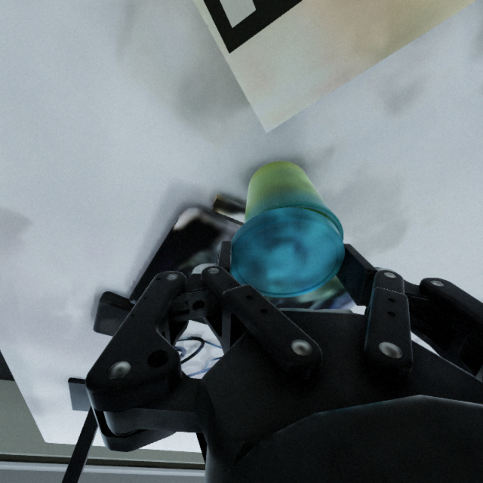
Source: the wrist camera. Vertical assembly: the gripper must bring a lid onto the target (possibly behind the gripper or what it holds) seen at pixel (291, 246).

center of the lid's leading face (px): (284, 253)
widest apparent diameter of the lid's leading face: 112 px
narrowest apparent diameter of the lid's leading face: 79 px
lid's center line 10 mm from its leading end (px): (286, 264)
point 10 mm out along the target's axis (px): (293, 257)
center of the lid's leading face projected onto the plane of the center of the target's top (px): (283, 251)
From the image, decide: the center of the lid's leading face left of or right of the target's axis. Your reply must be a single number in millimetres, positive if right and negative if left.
-5.3
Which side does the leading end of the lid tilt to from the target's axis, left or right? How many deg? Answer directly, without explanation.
1 deg right
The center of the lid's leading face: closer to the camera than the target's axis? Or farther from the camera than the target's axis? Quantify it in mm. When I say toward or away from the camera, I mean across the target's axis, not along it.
3.1 mm farther
